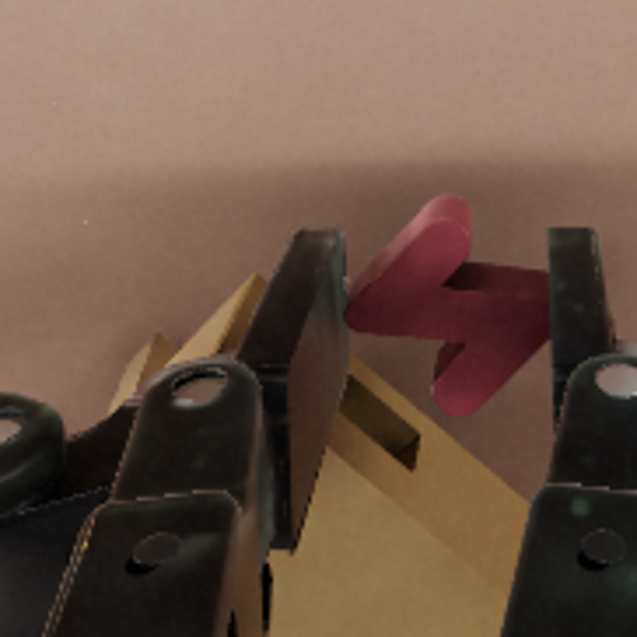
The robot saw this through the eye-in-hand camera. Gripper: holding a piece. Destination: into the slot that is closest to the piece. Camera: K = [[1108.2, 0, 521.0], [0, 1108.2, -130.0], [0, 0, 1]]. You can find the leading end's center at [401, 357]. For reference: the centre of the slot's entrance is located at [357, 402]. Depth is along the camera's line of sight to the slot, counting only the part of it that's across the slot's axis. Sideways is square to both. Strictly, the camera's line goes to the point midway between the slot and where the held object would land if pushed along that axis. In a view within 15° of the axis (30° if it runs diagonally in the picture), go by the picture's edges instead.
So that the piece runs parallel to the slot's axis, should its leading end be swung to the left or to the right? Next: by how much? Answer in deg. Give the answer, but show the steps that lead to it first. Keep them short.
Leading end at [401, 357]
20 mm back along its center line: [494, 261]
If it were straight, that would be at [494, 263]
The difference has a component of 1.7 px to the left
At about 7.27 px/mm, that's 1.7 / 7.27 = 0.2 mm
Its rear end leans asin(0.2 / 20) = 1° that way, so its leading end points to the right
Answer: Left, 1°
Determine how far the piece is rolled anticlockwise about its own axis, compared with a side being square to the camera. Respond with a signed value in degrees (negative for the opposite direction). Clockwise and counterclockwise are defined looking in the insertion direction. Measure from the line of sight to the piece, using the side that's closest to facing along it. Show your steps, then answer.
Across its leading end, its midline runs from [341, 308] to [459, 406]
Square to the camera, that would run from [348, 297] to [455, 419]
So it's rolled about 18° anticlockwise
Answer: 18
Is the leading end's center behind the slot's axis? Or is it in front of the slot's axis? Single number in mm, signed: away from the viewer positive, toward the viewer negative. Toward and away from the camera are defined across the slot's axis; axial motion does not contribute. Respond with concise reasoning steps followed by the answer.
Leading end at [401, 357], slot at [357, 402]
Gap along the axis ≈ 15.6 mm
Pushed straight in, it lands at [330, 428]
Its miss has a component of 37.3 px toward the viewer
Scale that way ≈ 3.9 px/mm
Offset = 37.3 / 3.9 = 9.6 mm
Answer: -9.6
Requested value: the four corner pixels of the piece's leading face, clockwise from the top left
[346, 293], [461, 388], [458, 425], [336, 324]
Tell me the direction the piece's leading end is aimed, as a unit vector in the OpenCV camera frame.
[-0.67, 0.73, 0.12]
